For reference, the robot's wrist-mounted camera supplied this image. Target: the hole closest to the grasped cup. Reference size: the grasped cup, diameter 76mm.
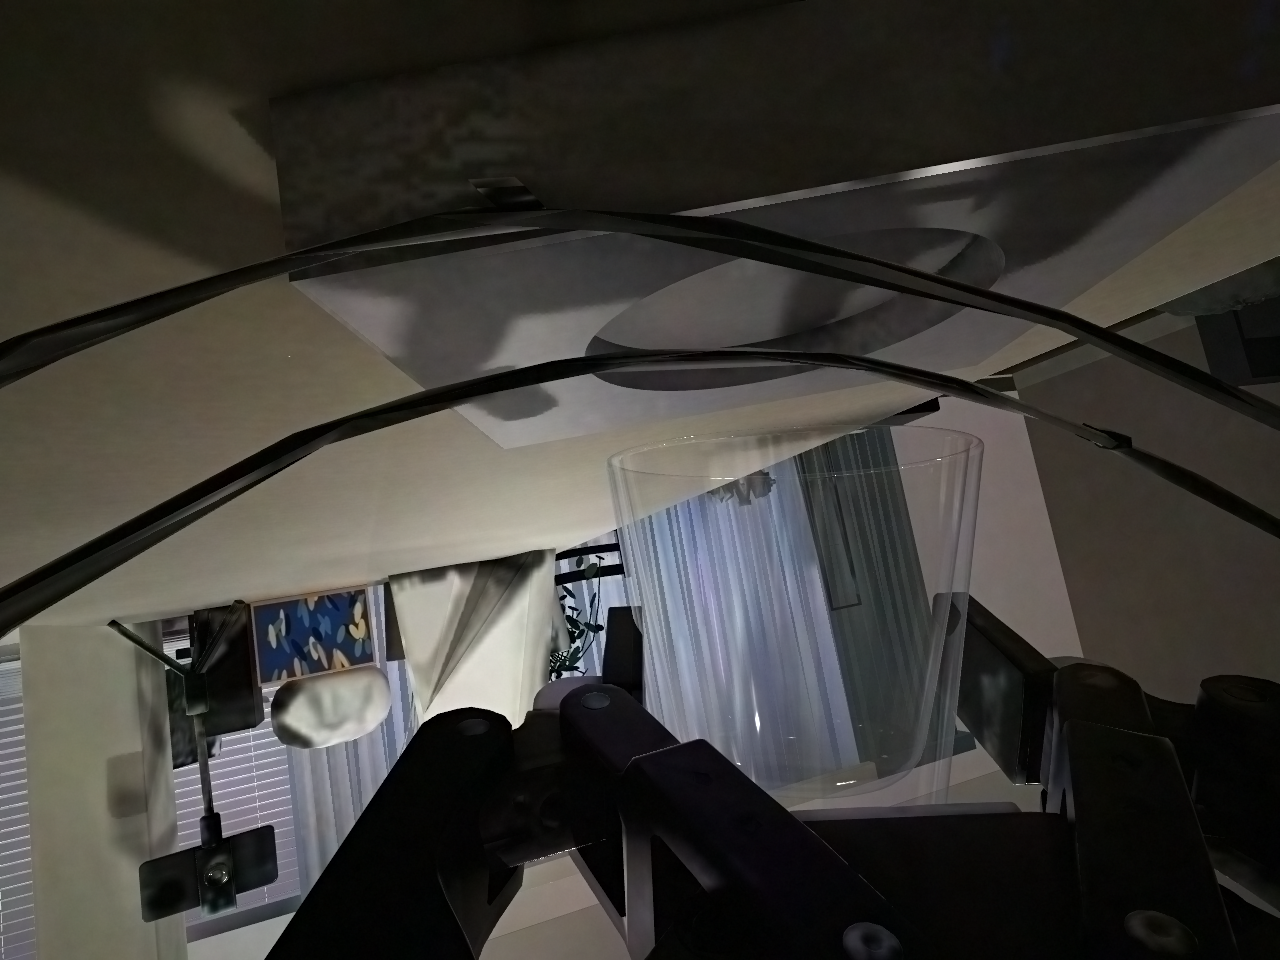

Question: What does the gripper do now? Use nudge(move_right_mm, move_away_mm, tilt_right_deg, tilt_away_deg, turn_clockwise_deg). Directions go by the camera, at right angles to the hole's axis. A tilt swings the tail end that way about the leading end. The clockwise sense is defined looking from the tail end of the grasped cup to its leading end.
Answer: nudge(4.9, -15.1, 9, 0, 0)
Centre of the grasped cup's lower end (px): (785, 456)
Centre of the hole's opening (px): (784, 329)
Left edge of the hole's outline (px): (593, 374)
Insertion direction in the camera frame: [-0.17, -0.98, 0.14]
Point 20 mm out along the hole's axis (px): (805, 428)
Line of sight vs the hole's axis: 73°
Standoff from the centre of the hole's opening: 22.5 mm
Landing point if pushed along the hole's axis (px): (764, 355)
